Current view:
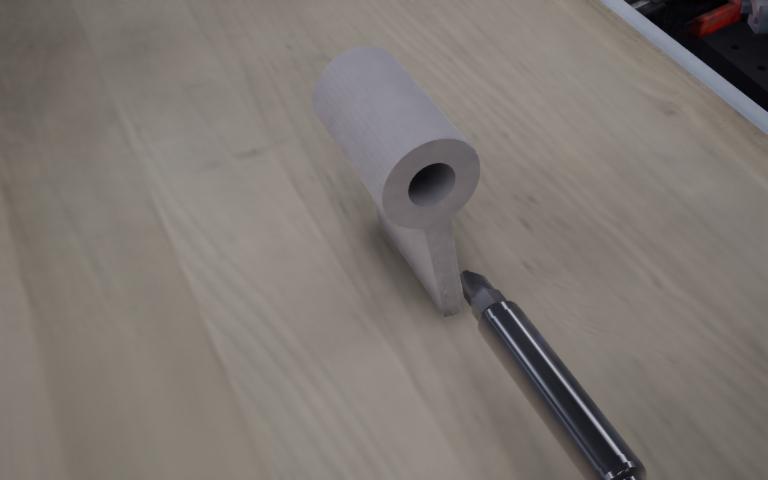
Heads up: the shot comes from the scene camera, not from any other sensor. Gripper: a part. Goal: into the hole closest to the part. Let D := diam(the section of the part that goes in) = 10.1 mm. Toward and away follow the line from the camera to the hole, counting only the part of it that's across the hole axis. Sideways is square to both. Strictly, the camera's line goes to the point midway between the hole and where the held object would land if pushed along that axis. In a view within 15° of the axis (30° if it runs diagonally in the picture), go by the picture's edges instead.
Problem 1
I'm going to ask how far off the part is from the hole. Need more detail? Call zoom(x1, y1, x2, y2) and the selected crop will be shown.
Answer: zoom(280, 130, 580, 430)
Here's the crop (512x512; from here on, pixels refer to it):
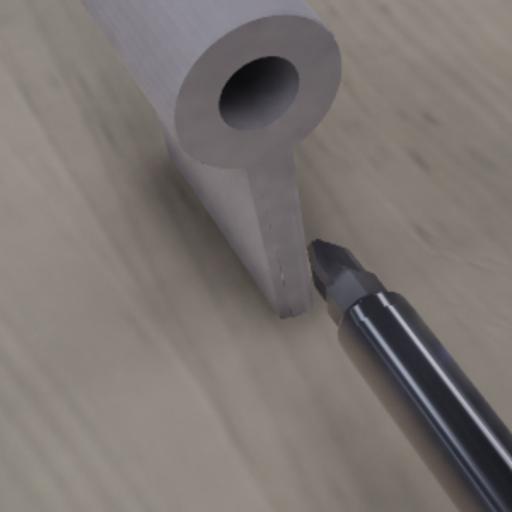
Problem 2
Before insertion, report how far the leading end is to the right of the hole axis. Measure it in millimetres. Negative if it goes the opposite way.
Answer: -6.3
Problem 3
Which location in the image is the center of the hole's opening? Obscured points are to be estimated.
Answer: [259, 94]
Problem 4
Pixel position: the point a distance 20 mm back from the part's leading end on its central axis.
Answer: [391, 348]
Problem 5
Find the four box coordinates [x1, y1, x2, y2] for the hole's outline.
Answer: [218, 56, 299, 130]
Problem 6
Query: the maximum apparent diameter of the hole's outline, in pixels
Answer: 89
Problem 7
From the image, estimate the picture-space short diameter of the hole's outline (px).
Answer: 63
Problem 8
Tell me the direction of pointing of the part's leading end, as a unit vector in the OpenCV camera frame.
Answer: [-0.41, -0.59, 0.70]
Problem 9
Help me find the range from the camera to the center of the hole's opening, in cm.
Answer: 24.3 cm
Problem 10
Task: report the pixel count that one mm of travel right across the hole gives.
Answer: 7.2
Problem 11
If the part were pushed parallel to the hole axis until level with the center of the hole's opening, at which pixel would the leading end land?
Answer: [224, 122]
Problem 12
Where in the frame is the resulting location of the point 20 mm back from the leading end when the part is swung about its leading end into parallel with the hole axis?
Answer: [391, 348]
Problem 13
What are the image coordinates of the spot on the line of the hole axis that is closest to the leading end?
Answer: [353, 215]
